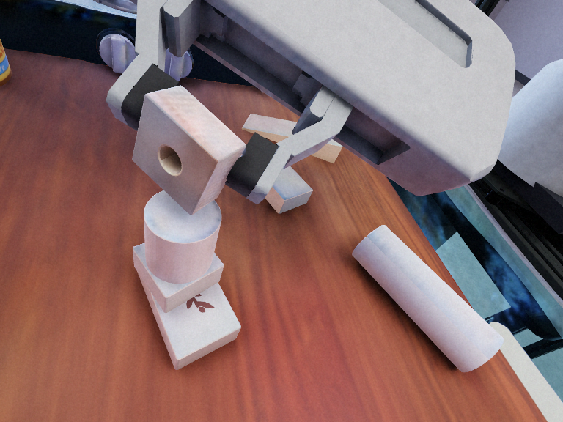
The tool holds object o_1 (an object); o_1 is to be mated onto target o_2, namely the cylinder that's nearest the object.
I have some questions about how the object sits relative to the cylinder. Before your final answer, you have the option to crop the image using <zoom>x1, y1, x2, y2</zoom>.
<zoom>80, 60, 300, 280</zoom>
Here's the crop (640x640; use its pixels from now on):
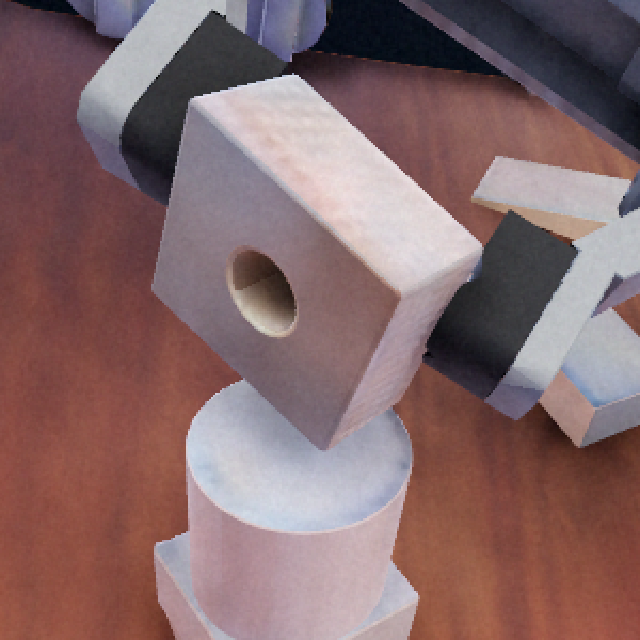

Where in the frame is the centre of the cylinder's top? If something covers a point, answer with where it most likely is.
x=304, y=444

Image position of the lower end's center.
x=279, y=349

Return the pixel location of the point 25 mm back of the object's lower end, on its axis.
x=334, y=202

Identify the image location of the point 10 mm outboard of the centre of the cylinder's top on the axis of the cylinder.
x=309, y=392

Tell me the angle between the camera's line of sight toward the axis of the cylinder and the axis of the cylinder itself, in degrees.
41°

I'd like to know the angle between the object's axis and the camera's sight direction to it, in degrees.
42°

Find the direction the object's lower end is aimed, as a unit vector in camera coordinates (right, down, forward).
[-0.47, 0.56, 0.68]

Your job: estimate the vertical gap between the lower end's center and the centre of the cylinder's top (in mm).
12.5 mm

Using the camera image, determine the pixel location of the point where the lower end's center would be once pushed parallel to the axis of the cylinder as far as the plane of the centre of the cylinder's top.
x=275, y=416

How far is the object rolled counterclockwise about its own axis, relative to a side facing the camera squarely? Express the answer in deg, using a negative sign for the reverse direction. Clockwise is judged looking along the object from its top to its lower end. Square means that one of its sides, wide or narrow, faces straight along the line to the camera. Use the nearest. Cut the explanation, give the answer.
-31

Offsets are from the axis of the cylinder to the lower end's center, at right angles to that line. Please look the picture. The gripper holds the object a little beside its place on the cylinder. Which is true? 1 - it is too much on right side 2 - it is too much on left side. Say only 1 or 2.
2

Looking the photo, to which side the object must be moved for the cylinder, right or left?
Right

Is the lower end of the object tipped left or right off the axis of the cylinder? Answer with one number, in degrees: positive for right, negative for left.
-11

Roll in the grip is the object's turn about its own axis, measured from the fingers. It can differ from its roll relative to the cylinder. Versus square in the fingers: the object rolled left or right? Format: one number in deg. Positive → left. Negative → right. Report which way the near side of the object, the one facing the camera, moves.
16

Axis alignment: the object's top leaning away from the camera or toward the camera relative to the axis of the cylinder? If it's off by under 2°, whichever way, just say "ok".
Toward

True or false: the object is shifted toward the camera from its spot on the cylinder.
False

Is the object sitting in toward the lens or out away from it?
out
